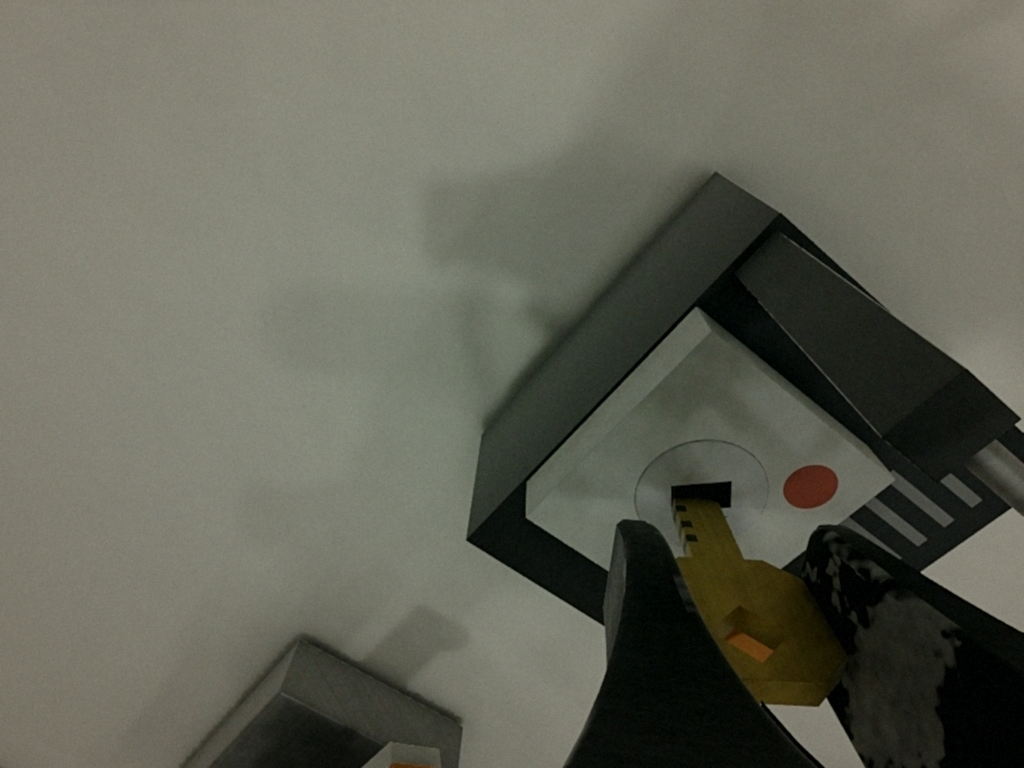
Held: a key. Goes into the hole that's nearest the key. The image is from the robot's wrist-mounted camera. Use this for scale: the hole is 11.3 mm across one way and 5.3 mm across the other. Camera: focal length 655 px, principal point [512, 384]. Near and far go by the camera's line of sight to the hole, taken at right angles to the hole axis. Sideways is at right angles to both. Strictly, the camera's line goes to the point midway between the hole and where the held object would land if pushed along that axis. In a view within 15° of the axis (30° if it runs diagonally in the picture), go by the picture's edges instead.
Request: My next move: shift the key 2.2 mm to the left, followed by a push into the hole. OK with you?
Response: No. That move goes the wrong way. Swing the key's rear end 5° further from the camera, pivoting on its leading end. Turn it 8° anticlockwise, as seen from its rear end. Move the key 2.2 mm to the right. Then push it straight in.

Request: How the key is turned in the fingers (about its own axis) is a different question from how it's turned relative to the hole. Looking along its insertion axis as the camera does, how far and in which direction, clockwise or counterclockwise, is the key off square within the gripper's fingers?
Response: It's 3° counterclockwise off square in the fingers.
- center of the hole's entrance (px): [701, 496]
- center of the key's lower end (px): [692, 501]
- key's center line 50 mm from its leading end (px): [758, 672]
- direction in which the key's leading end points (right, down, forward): [0.05, -0.36, 0.93]
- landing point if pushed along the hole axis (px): [691, 500]
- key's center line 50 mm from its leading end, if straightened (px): [758, 693]
